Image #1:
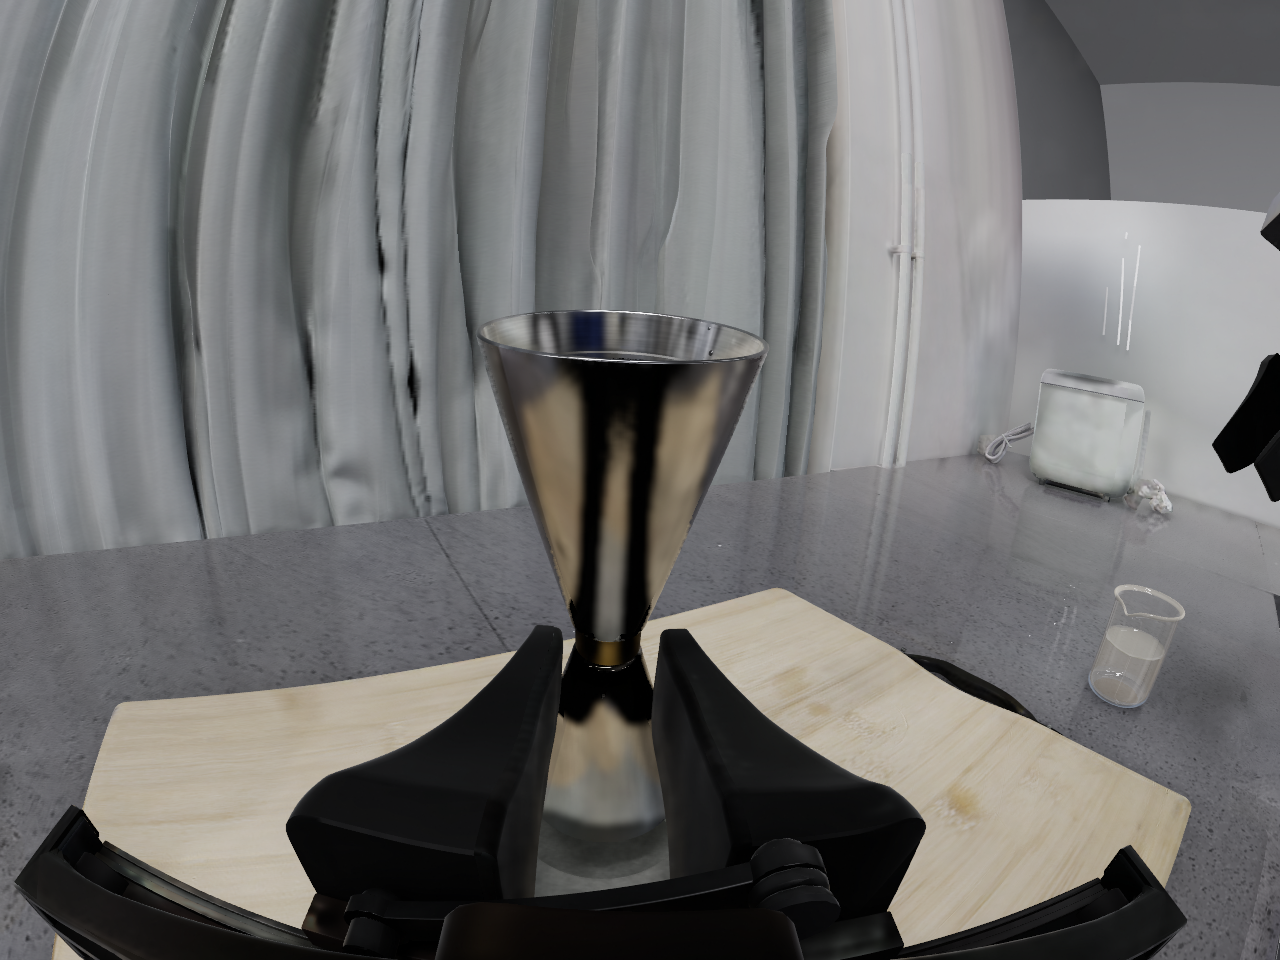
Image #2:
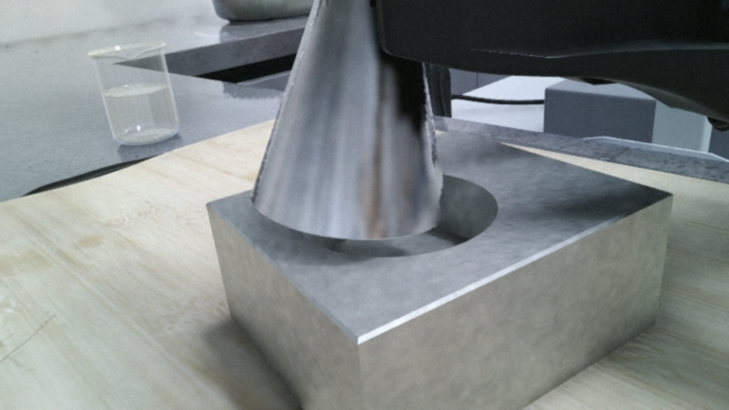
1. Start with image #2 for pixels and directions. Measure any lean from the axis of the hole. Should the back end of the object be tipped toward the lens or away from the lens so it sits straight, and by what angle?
Toward the lens, 3°
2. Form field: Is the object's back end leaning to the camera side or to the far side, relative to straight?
The back end leans 3° to the far side.
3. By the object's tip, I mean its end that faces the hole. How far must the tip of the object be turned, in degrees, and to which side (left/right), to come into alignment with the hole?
10 degrees, right
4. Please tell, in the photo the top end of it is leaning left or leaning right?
right
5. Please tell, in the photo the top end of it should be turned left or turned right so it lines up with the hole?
left
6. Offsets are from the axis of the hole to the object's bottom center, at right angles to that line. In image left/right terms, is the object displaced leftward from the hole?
Yes
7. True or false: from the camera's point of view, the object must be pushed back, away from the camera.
True
